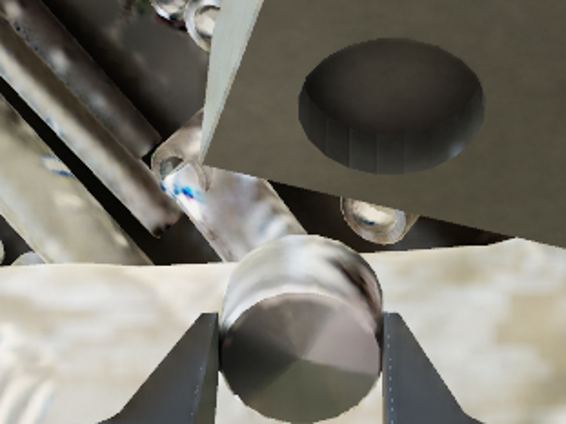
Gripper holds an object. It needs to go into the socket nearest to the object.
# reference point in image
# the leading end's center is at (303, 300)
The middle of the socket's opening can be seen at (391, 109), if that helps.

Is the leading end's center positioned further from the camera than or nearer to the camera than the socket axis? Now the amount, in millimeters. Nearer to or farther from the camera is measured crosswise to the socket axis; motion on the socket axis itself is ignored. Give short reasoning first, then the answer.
Leading end at (303, 300), socket at (391, 109)
Gap along the axis ≈ 24.1 mm
Pushed straight in, it lands at (309, 151)
Its miss has a component of 43.9 px further from the camera
Scale that way ≈ 5.82 px/mm
Offset = 43.9 / 5.82 = 7.5 mm
Answer: further, 7.5 mm
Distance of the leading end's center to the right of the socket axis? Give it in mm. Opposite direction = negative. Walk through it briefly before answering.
Leading end at (303, 300), socket at (391, 109)
Gap along the axis ≈ 24.1 mm
Pushed straight in, it lands at (309, 151)
Its miss has a component of 81.1 px to the left
Scale that way ≈ 8.12 px/mm
Offset = 81.1 / 8.12 = 10.0 mm
Answer: -10.0
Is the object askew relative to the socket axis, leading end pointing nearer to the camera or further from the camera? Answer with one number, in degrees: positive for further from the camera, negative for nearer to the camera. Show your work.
If it were straight, the object would be seen about 50° from end-on
It's seen about 32° from end-on
Its tail end leans 50 - 32 = 18° nearer to the camera, so its leading end points further from the camera
Answer: 18
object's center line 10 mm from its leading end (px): (301, 349)
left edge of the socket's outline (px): (297, 107)
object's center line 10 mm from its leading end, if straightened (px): (300, 370)
